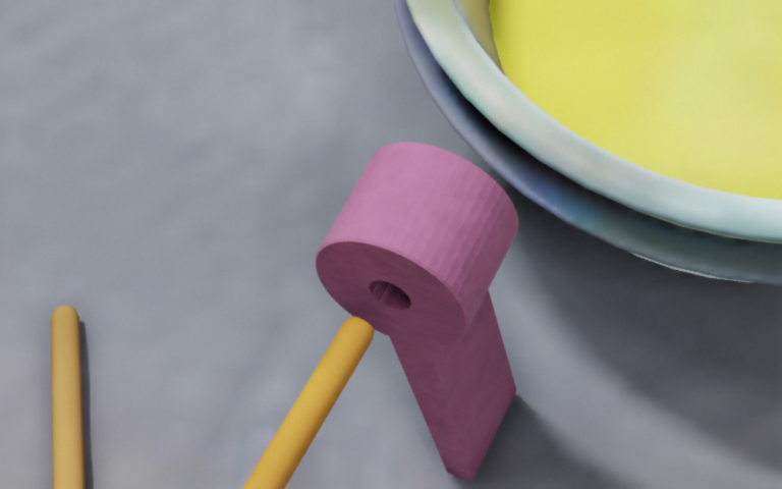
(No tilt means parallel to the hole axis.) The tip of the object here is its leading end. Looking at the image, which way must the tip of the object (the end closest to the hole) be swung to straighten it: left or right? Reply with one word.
left
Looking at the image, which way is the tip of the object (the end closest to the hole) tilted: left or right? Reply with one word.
right
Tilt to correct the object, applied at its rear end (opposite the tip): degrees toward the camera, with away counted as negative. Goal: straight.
9°
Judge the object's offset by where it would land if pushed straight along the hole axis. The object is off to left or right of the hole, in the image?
Left
